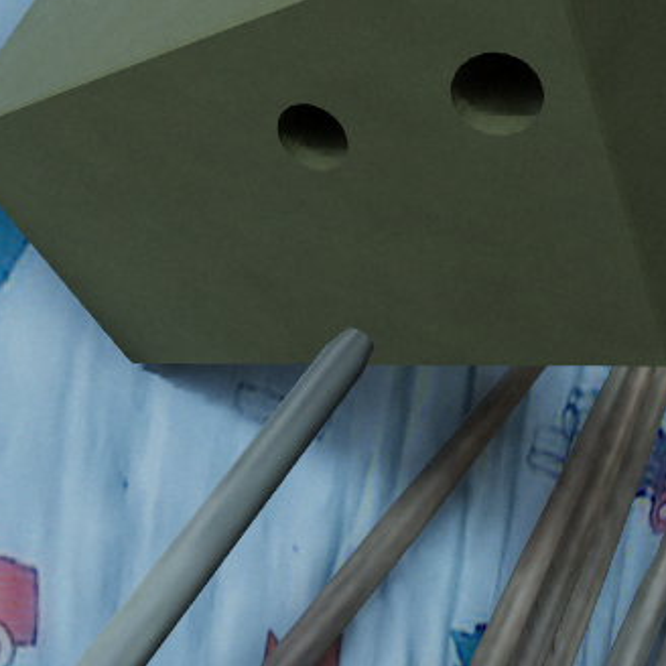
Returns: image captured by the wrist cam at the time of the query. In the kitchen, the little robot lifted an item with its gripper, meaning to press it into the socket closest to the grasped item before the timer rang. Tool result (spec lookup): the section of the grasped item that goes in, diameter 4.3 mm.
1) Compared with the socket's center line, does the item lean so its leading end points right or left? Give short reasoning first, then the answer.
Leading end at (360, 338)
30 mm back along its center line: (127, 643)
If it were straight, that would be at (165, 661)
The difference has a component of 43.1 px left
At about 12.89 px/mm, that's 43.1 / 12.89 = 3.3 mm
Its back end leans asin(3.3 / 30) = 6° that way, so its leading end points right
Answer: Right
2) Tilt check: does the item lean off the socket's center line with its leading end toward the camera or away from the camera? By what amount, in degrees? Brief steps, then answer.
If it were straight, the item would be seen about 58° from end-on
It's seen about 68° from end-on
Its back end leans 68 - 58 = 10° away from the camera, so its leading end points toward the camera
Answer: 10° toward
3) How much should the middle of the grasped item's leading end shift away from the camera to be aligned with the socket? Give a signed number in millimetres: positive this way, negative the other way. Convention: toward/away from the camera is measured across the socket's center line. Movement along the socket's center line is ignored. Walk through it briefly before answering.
Leading end at (360, 338), socket at (496, 95)
Gap along the axis ≈ 24.9 mm
Pushed straight in, it lands at (507, 94)
Its miss has a component of 6.5 px toward the camera
Scale that way ≈ 10.89 px/mm
Offset = 6.5 / 10.89 = 0.6 mm
Answer: 0.6
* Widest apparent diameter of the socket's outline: 94 px
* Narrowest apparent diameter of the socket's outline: 81 px
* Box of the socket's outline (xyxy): [450, 52, 543, 135]
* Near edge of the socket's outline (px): (518, 57)
